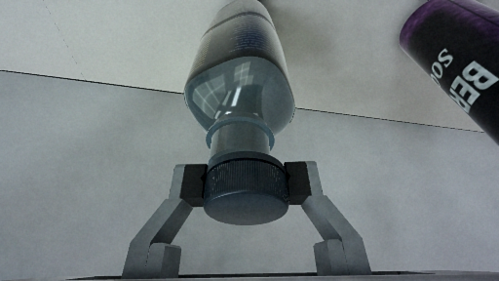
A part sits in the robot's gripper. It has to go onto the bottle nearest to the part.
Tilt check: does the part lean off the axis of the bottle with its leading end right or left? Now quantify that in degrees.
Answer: 0°
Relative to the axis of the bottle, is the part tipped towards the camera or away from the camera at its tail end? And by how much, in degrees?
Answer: 1° towards
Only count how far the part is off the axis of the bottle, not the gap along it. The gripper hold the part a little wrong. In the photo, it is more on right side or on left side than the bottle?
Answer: Right side
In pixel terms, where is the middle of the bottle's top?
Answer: [239, 167]
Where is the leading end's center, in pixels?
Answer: [246, 174]
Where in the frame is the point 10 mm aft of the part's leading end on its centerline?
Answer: [246, 193]
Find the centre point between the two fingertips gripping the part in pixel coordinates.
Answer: [246, 164]
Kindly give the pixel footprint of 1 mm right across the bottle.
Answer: 1.9
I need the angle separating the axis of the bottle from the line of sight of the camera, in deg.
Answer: 58
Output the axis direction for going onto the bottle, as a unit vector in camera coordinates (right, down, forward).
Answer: [-0.01, -0.77, 0.64]
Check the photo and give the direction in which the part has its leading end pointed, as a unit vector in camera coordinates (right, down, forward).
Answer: [-0.01, -0.76, 0.65]
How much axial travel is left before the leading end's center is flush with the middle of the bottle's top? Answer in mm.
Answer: 4 mm
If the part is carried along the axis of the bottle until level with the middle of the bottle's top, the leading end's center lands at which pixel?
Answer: [246, 167]
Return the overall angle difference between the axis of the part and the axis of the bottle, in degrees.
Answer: 1
